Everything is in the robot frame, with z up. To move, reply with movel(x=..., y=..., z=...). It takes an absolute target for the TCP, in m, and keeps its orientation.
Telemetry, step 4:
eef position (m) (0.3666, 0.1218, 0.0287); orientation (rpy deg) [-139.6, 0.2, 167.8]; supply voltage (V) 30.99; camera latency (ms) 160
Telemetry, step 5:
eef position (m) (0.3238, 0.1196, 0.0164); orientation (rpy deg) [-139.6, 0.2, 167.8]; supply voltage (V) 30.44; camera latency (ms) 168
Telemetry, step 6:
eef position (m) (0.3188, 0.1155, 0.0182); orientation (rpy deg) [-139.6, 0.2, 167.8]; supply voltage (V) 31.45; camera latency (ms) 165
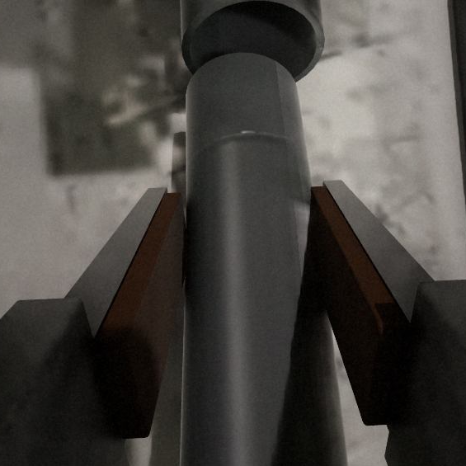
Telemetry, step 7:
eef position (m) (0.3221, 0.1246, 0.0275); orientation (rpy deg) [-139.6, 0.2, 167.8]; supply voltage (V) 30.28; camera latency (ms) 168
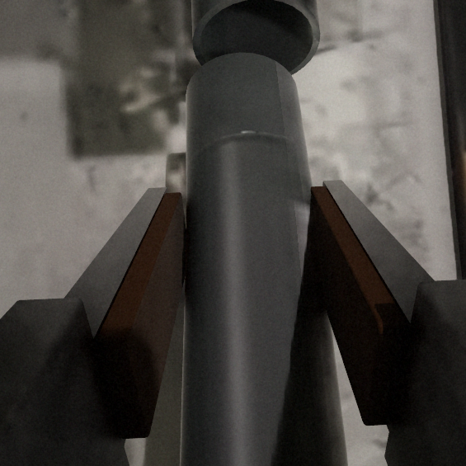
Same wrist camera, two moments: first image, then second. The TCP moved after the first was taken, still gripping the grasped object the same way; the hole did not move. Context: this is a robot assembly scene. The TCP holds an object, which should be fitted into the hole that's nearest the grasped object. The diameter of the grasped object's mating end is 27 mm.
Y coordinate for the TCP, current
0.1246

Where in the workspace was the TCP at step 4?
(0.3666, 0.1218, 0.0287)
